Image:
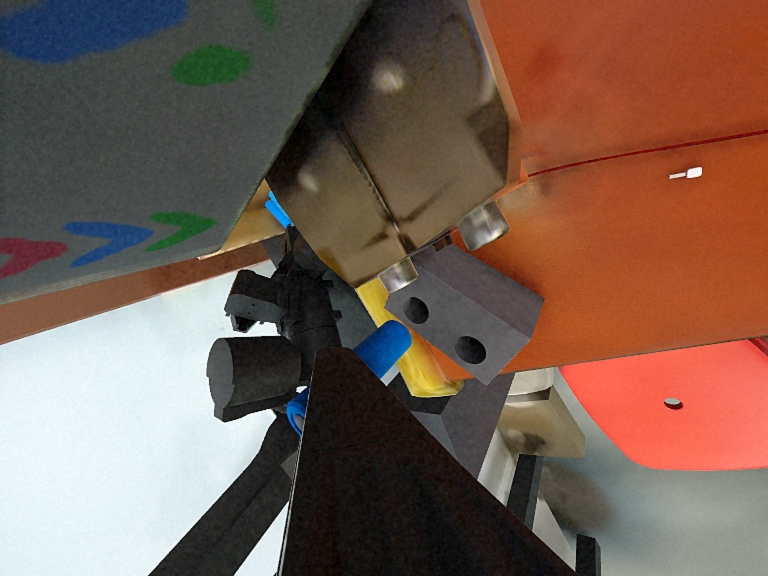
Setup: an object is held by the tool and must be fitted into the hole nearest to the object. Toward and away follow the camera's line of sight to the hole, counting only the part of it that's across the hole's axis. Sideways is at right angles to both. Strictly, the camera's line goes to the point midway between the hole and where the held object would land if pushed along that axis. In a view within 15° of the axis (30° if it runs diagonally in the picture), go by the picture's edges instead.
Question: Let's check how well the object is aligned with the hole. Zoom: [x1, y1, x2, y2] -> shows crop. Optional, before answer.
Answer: [330, 240, 480, 390]
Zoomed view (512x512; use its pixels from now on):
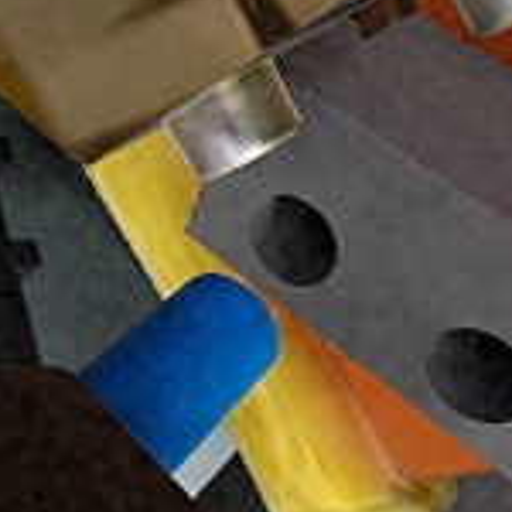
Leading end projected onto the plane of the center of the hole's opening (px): (337, 227)
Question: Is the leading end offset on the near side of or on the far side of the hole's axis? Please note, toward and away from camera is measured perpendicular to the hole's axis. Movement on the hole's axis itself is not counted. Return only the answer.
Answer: Near side
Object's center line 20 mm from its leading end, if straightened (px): (128, 414)
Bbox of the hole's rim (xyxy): [248, 194, 337, 286]
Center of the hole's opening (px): (291, 241)
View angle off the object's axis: 46 degrees
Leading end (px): (231, 322)
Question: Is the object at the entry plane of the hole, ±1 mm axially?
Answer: No
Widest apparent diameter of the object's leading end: 119 px
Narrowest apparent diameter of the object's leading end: 82 px
